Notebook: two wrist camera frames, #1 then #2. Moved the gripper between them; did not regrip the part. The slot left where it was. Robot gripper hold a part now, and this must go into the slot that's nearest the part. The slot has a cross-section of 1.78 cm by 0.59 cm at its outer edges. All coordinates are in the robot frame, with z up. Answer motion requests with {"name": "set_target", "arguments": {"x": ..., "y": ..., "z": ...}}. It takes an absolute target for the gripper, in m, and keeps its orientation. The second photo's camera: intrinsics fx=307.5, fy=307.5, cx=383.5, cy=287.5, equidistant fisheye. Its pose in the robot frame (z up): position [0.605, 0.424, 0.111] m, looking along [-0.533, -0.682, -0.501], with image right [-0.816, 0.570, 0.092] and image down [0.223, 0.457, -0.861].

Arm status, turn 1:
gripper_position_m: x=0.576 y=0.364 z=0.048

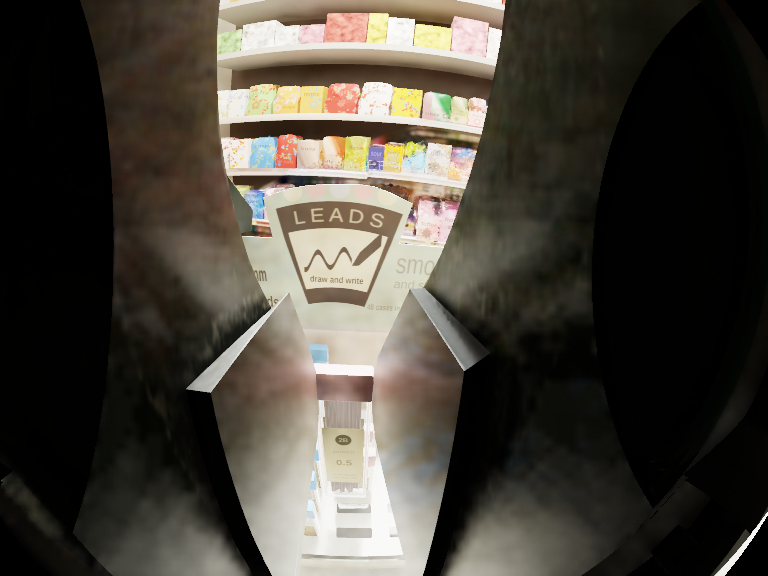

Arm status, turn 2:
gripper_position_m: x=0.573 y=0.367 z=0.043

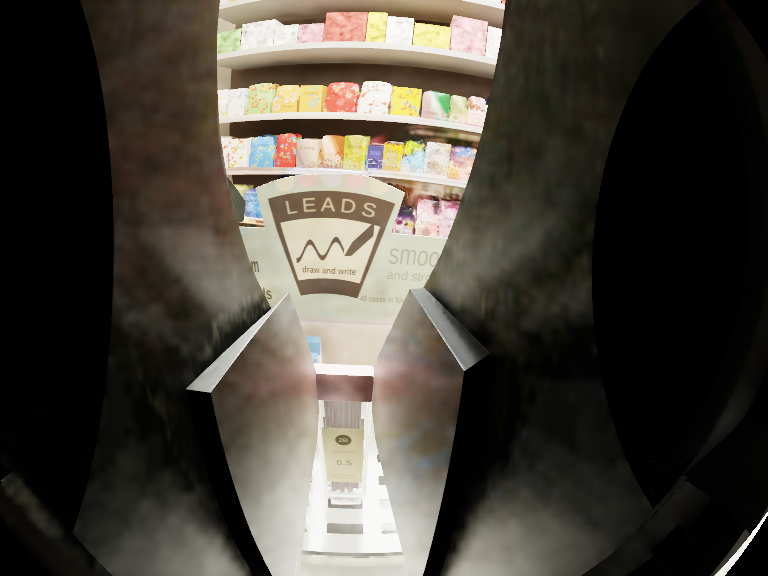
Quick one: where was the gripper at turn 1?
x=0.576 y=0.364 z=0.048
